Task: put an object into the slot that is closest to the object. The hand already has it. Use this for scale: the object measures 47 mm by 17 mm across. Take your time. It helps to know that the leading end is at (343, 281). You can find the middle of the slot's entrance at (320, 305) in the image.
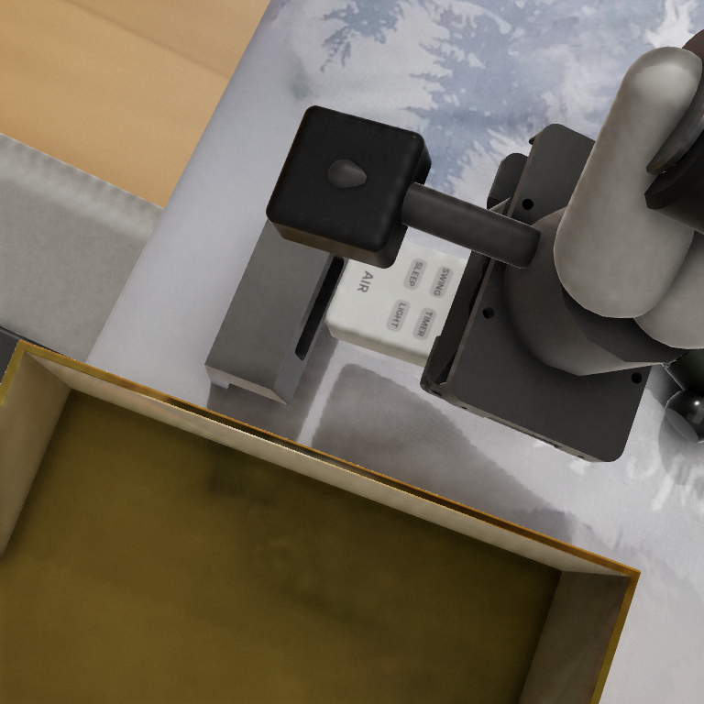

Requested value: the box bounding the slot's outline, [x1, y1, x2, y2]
[293, 248, 345, 362]
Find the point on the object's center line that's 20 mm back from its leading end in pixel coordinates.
(387, 295)
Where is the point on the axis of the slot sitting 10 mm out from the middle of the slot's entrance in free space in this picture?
(341, 313)
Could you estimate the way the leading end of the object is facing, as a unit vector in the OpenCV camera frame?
[-0.92, -0.30, 0.25]
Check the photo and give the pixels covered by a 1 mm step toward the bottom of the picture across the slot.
2.3
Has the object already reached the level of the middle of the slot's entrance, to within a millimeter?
No
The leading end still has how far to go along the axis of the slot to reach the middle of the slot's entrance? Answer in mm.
6.4 mm
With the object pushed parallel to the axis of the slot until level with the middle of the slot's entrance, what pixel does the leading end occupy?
(330, 277)
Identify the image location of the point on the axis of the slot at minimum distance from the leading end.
(333, 310)
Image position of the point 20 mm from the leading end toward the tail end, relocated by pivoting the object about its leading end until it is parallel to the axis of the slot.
(386, 296)
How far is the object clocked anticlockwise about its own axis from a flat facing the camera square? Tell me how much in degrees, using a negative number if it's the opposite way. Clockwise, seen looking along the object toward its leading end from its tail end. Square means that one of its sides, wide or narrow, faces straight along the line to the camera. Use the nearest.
-20
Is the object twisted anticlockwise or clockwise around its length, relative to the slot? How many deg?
7 degrees clockwise
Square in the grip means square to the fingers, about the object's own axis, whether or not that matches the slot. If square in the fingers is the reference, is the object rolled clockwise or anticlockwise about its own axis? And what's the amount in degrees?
6 degrees clockwise
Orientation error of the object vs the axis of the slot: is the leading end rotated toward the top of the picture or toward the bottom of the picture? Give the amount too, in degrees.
2 degrees down
